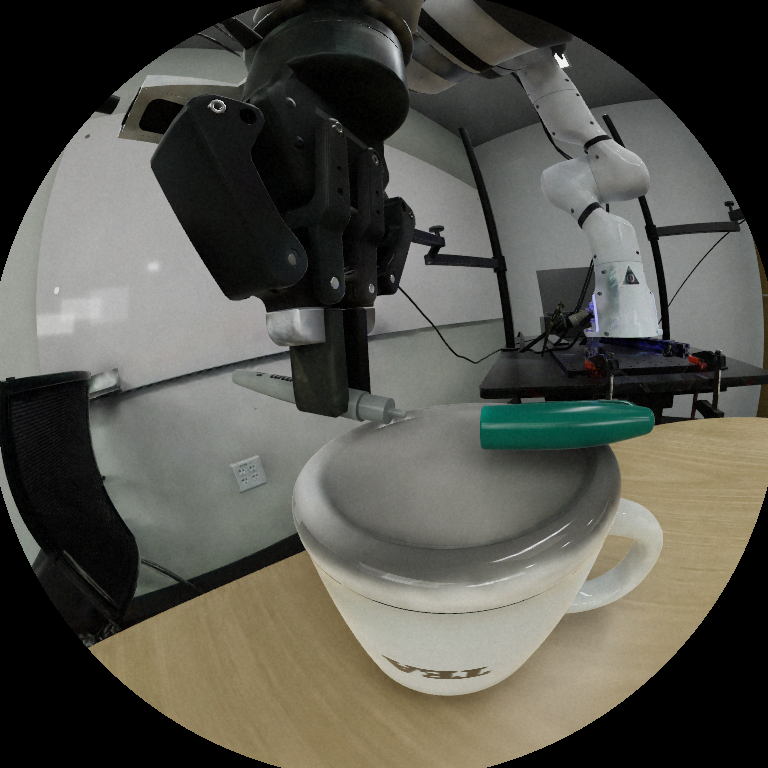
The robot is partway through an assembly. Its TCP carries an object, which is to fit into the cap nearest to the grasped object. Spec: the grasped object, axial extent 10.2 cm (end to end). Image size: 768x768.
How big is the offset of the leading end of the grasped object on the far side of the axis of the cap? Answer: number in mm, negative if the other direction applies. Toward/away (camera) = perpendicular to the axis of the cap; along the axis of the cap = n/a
6.5
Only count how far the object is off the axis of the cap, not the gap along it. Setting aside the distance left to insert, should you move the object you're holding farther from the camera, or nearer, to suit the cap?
Nearer
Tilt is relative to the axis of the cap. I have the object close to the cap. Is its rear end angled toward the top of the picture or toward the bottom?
Top
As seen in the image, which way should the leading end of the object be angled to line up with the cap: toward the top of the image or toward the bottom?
top
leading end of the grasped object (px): (406, 415)
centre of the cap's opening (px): (483, 427)
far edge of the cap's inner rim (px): (485, 427)
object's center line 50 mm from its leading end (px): (299, 391)
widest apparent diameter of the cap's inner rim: 38 px
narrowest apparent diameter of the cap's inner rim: 5 px
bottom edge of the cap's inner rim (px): (482, 446)
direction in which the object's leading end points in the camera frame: [0.88, 0.15, -0.44]
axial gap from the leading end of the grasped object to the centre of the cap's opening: 26.6 mm
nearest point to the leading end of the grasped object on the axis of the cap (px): (398, 427)
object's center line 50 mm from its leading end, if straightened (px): (301, 413)
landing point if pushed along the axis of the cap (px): (485, 414)
